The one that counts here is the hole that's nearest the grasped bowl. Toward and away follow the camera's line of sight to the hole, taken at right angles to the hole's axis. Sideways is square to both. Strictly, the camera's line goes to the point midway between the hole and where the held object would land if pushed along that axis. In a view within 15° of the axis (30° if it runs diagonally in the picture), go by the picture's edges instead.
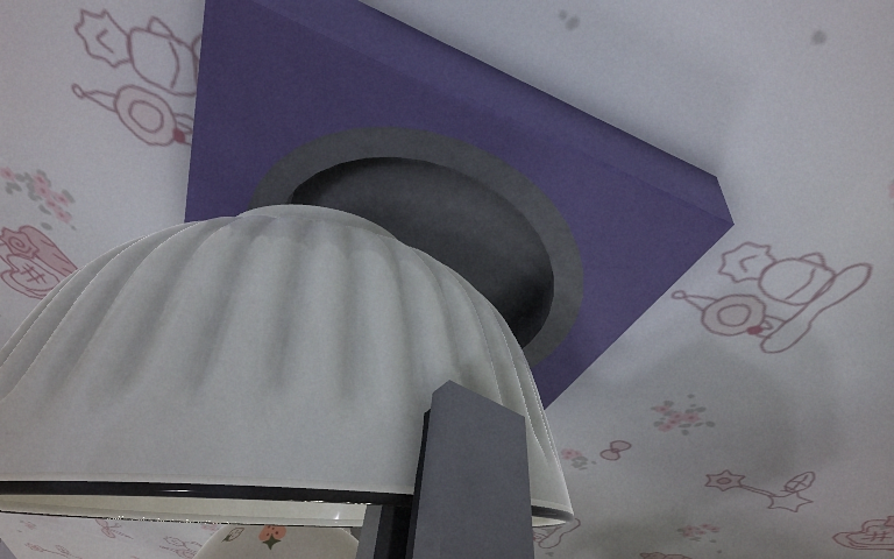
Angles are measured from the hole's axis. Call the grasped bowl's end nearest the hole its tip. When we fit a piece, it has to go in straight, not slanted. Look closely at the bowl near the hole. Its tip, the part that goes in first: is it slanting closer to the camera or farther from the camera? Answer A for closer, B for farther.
A

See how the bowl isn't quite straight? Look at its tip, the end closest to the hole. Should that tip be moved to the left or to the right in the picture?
Right

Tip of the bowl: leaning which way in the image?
Left

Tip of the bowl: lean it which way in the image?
Right

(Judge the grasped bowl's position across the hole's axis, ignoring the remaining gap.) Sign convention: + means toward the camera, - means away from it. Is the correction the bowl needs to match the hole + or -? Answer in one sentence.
The correction is -.

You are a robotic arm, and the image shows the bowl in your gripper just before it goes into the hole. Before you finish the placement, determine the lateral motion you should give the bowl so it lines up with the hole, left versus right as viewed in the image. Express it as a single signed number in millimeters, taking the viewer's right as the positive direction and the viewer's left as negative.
+26.8 mm
